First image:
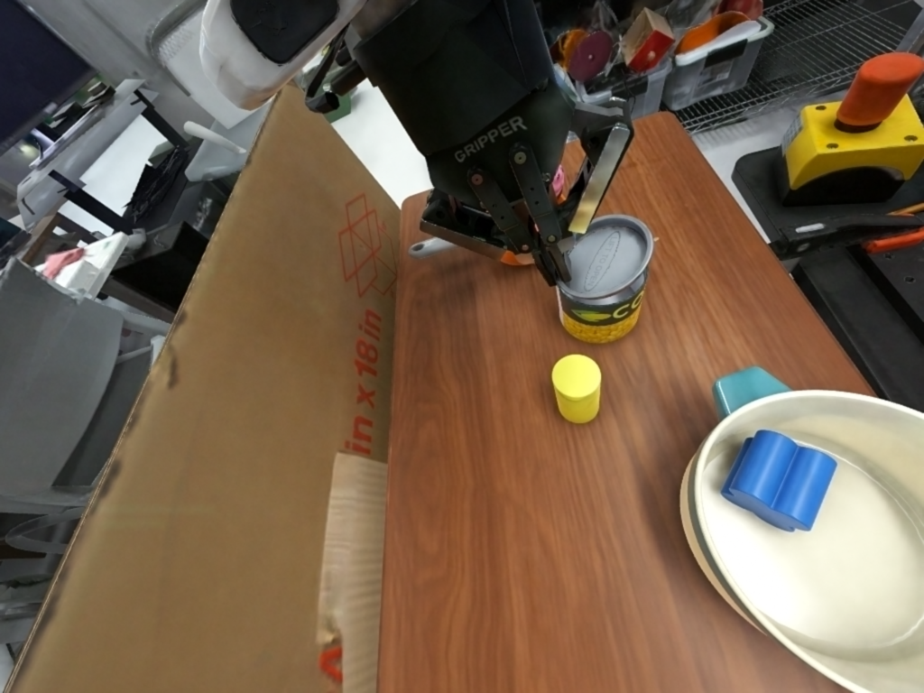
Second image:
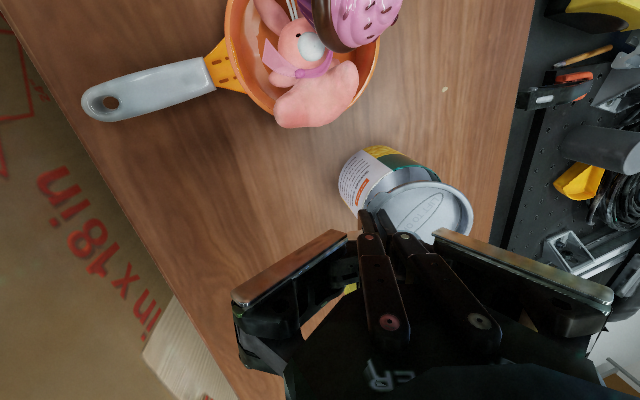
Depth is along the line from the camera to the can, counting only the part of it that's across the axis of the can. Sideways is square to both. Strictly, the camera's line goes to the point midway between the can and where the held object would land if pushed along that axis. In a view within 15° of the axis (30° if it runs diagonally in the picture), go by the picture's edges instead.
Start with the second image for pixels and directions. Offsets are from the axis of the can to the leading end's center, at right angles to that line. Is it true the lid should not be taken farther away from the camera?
Yes
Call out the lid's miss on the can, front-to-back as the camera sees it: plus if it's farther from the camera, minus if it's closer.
+3.2 mm
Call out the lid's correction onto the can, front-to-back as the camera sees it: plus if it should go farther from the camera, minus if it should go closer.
-3.2 mm
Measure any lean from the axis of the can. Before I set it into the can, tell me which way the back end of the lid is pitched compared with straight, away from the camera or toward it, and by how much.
Toward the camera by 11°
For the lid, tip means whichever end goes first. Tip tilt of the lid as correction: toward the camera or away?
As correction, the tip should be tilted 11° toward the camera.
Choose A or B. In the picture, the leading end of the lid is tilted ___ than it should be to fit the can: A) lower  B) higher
B
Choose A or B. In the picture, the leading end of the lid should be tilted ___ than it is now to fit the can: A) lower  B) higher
A
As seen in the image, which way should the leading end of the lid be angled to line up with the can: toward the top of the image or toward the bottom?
bottom
